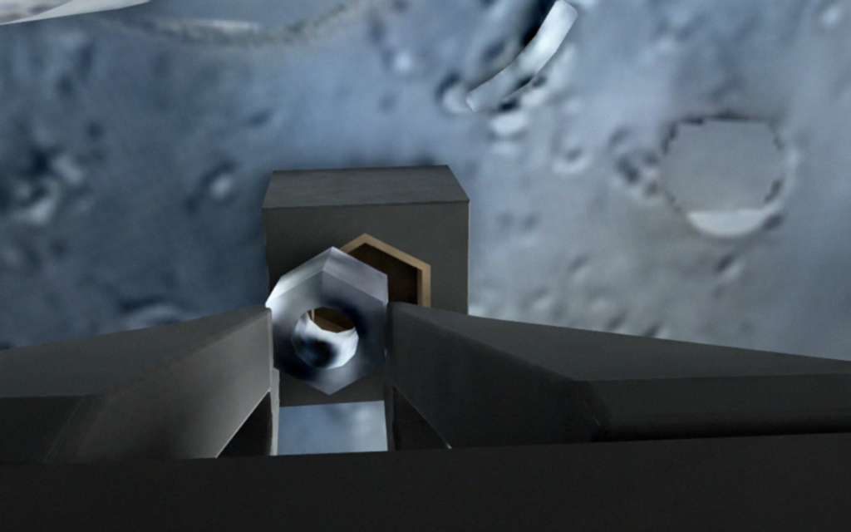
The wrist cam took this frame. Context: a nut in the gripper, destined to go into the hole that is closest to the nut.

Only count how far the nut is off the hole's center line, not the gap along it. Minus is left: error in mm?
-4.5 mm
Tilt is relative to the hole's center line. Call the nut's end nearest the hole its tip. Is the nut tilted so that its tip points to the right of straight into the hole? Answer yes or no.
yes
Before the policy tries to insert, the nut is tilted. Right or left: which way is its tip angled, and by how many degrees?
Right, 6 degrees
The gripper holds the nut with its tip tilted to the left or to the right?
The tip is tilted to the right.
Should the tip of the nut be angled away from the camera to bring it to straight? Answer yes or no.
no
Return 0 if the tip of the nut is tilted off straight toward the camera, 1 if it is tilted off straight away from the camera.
1
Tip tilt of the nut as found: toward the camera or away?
As found, the tip is tilted 3° away from the camera.
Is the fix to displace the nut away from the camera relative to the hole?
Yes
